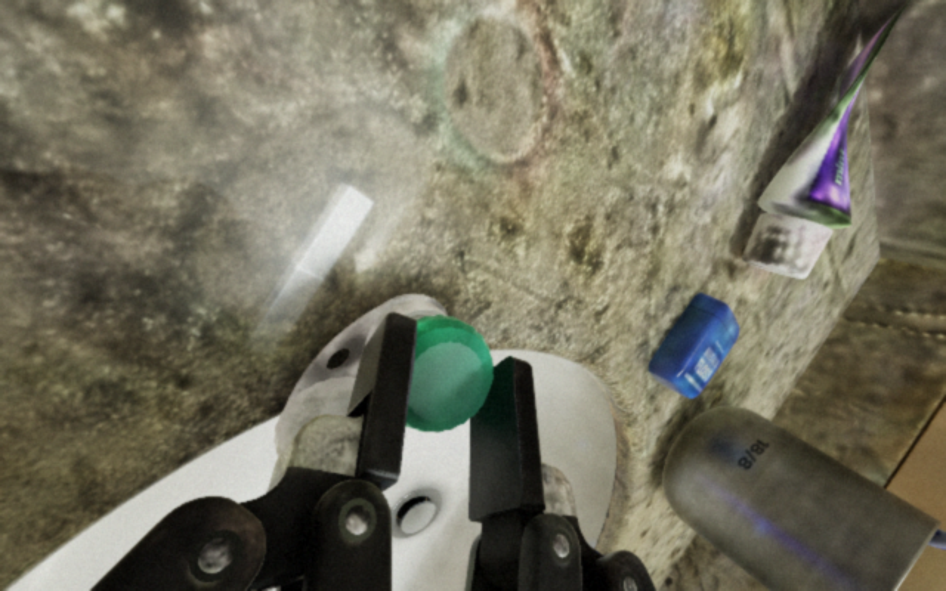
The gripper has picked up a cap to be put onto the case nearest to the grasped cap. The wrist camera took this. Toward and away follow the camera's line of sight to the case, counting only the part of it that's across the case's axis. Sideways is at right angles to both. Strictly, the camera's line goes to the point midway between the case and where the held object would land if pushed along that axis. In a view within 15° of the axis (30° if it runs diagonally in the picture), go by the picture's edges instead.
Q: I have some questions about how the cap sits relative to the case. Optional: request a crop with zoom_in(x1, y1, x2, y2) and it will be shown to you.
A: zoom_in(350, 280, 520, 450)
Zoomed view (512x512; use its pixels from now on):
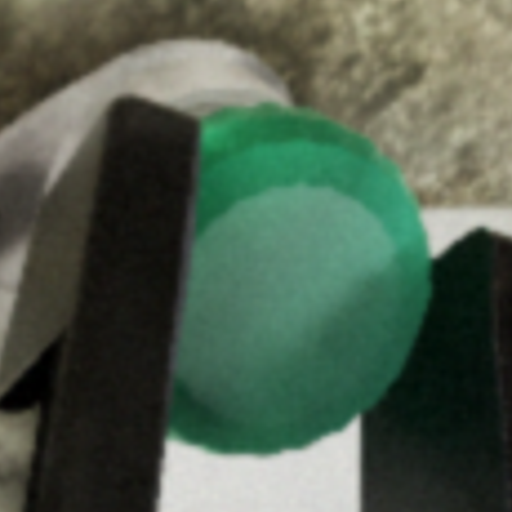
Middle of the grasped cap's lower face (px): (251, 267)
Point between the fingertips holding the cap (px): (294, 217)
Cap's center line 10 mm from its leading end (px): (287, 305)
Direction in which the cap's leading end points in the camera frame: [-0.40, -0.16, 0.90]
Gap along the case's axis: 6.8 mm
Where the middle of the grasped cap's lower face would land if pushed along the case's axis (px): (221, 233)
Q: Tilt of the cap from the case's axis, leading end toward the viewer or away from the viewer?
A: Away
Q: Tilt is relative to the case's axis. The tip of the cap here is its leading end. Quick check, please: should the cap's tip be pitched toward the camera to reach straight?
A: Yes
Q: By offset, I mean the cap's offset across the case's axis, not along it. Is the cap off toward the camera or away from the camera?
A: away from the camera
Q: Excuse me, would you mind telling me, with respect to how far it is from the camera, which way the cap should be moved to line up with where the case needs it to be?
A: Nearer the camera
